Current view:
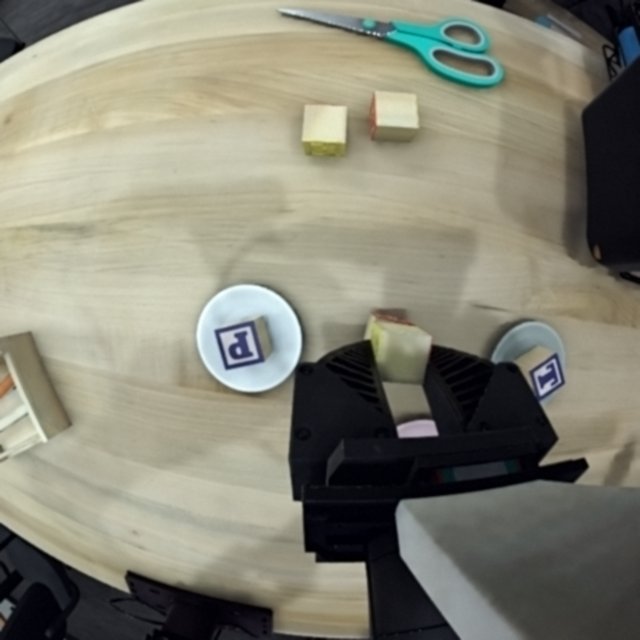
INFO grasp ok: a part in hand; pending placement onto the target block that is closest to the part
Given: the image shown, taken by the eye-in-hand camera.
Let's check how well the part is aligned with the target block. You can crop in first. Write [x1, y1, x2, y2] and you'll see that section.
[330, 300, 430, 400]
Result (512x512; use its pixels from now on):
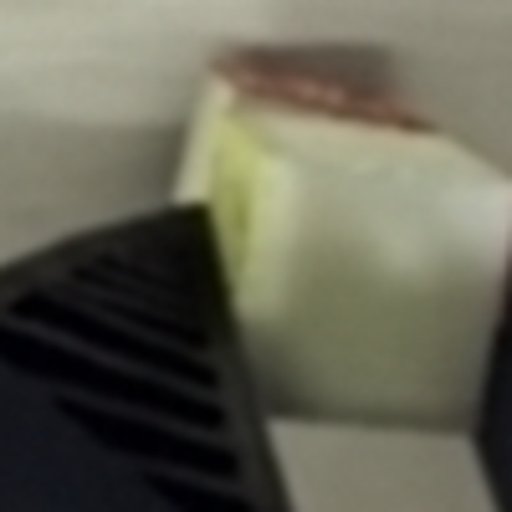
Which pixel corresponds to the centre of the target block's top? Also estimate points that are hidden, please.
(312, 221)
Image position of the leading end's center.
(318, 236)
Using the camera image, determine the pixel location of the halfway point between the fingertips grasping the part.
(333, 211)
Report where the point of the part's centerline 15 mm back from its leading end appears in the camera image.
(346, 268)
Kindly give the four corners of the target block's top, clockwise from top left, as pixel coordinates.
(231, 81), (447, 131), (388, 354), (174, 309)
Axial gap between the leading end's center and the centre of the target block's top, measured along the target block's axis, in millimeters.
Can't tell exactly from nearly end-on: probably 2 to 25 mm. A side view would settle it.
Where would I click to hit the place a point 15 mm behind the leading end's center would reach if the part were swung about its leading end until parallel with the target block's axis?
(340, 263)
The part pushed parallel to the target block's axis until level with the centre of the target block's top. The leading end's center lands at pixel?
(306, 222)
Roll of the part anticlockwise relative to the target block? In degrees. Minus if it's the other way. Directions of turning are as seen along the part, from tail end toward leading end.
5
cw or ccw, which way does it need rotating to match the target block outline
cw
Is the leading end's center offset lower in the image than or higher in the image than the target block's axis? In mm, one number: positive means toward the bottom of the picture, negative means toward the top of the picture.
0
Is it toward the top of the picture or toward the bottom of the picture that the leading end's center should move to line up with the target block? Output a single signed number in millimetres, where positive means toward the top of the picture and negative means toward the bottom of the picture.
0
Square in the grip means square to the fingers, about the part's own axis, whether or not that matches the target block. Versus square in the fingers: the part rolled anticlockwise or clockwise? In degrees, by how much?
6° clockwise
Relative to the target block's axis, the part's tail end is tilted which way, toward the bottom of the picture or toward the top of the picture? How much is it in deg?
2° down
